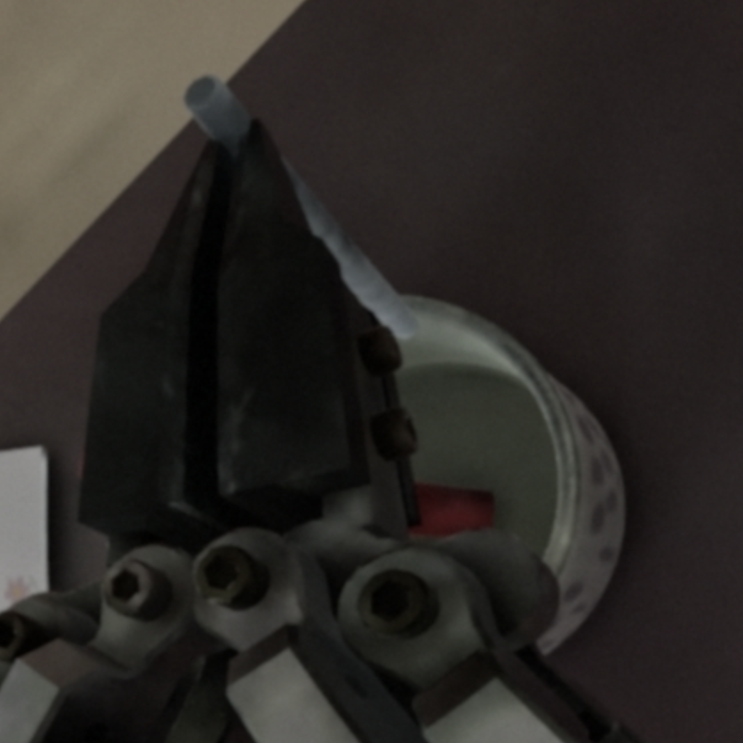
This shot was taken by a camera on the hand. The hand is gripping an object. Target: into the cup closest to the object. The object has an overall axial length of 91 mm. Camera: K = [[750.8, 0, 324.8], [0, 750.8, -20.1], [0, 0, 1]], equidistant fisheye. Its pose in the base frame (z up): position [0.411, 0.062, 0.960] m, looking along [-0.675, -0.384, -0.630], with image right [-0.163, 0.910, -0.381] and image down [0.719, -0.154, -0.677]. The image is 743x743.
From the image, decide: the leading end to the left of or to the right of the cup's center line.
Right
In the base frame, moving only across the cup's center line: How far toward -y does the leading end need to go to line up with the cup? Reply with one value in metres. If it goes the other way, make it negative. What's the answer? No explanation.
0.0086
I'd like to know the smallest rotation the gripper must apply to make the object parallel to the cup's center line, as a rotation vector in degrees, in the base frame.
[-1, 1, 0]
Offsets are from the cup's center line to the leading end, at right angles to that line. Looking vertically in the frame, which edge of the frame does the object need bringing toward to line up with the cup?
The bottom edge
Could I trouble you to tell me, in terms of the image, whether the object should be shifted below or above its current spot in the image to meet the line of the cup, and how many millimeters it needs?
Below, 36.4 mm
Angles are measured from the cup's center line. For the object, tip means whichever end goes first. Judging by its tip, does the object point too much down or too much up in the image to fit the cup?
down
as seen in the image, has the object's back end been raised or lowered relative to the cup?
it's been raised.
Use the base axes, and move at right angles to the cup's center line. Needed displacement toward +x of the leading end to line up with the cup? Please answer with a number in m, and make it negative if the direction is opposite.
0.0385
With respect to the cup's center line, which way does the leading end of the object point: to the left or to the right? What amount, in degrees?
1° right
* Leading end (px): [407, 327]
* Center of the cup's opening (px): [353, 490]
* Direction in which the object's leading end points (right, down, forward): [0.39, 0.69, 0.61]
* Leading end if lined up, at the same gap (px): [346, 488]
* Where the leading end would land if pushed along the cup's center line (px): [413, 332]
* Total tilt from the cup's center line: 2°
